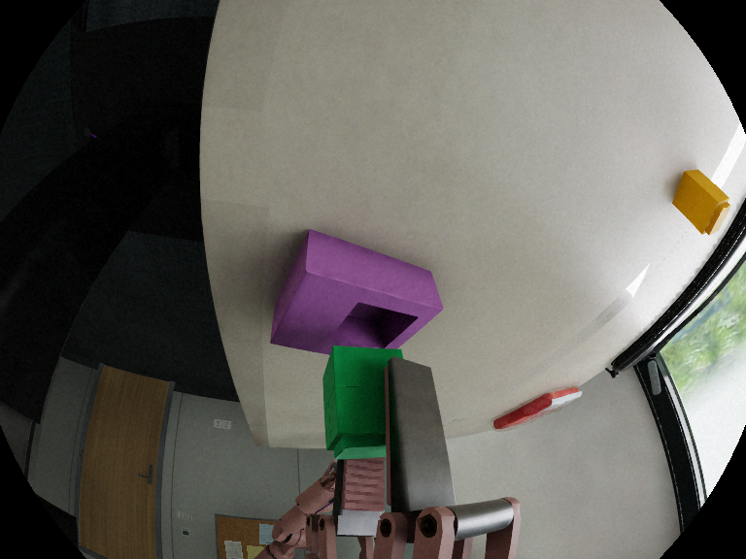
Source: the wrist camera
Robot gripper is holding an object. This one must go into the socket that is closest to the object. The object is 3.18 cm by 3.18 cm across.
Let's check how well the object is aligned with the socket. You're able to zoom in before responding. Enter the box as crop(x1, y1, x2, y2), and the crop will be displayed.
crop(290, 290, 500, 500)
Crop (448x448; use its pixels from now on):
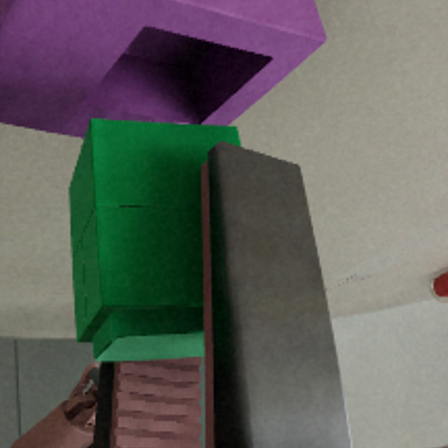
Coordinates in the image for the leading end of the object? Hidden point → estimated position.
(148, 160)
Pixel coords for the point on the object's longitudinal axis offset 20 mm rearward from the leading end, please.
(157, 241)
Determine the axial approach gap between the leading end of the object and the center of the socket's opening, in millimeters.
16.8
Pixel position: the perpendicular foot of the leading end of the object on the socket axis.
(184, 146)
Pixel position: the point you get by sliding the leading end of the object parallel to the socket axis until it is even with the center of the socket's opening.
(142, 97)
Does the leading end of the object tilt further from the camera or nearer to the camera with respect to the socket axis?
further
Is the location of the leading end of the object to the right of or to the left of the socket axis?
left
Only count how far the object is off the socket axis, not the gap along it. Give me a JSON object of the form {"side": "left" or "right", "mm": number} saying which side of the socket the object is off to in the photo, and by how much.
{"side": "left", "mm": 8.4}
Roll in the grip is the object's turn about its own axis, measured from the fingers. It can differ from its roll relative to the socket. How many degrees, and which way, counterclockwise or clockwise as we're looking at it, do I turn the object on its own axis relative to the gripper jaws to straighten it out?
14 degrees clockwise
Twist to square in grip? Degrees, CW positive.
+14°
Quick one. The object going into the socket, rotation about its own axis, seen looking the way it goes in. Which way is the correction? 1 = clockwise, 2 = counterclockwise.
1
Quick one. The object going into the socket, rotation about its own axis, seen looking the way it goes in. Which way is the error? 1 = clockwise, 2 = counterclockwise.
2
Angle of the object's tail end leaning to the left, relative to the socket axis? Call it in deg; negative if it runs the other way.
-1
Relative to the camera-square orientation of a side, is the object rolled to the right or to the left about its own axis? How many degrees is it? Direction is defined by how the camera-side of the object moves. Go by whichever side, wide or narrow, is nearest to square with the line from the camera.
17° right
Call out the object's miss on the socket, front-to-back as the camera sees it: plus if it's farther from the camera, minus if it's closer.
+5.1 mm
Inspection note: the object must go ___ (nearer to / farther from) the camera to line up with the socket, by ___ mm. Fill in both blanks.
Nearer to, 5.1 mm
